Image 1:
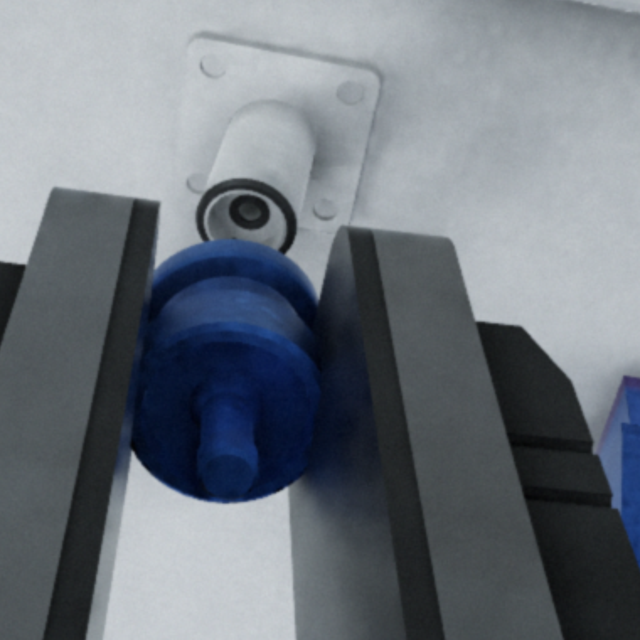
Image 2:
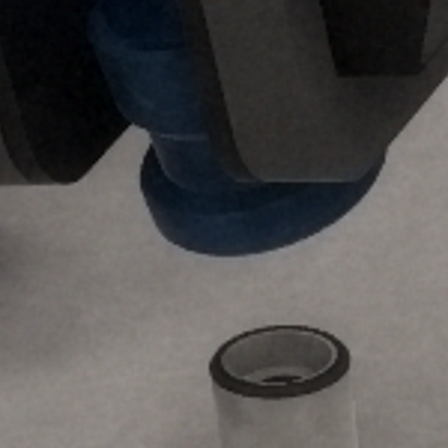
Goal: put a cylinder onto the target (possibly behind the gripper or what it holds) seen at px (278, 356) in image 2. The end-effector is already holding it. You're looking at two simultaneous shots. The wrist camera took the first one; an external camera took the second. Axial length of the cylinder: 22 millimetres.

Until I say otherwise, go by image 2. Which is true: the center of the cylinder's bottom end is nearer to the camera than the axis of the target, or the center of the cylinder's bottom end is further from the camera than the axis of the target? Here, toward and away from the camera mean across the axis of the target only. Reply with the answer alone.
further

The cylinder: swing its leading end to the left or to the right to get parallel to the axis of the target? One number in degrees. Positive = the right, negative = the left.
-13

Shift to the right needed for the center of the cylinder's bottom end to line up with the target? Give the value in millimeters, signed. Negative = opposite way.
-1

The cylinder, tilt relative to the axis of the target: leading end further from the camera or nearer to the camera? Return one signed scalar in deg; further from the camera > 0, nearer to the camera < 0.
9

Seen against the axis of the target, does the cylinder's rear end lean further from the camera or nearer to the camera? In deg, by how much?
nearer, 9 degrees
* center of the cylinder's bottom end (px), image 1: (226, 323)
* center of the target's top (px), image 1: (245, 225)
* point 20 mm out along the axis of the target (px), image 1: (199, 378)
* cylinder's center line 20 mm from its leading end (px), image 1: (228, 457)
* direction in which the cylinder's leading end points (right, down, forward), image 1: [0.00, -0.42, 0.91]
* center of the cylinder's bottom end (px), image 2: (272, 184)
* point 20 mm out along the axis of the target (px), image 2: (250, 53)
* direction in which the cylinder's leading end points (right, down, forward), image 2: [0.32, 0.75, 0.58]
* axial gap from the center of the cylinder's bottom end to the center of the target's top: 10 mm
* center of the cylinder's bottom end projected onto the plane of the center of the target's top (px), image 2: (286, 336)
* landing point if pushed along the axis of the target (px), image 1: (247, 251)

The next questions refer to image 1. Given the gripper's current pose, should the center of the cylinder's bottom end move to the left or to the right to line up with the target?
left
